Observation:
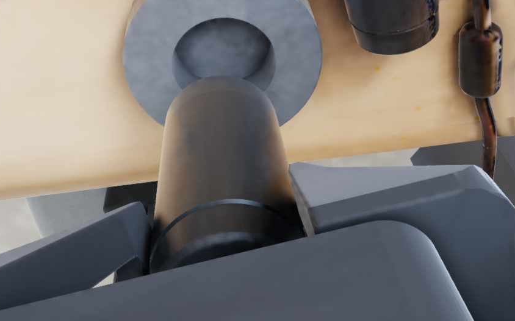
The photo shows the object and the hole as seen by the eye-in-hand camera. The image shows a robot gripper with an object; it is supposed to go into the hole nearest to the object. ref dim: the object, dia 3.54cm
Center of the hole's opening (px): [224, 65]
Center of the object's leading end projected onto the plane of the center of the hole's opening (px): [218, 66]
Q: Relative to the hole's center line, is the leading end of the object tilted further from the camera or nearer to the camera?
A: Further
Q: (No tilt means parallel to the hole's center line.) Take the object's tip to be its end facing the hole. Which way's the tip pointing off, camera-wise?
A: Away from the camera.
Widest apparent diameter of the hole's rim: 104 px
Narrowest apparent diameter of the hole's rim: 90 px
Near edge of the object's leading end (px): [218, 74]
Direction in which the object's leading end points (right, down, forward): [-0.12, -0.39, 0.92]
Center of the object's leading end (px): [221, 127]
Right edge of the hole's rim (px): [276, 62]
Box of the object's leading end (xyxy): [165, 74, 277, 177]
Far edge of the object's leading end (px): [225, 177]
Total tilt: 13°
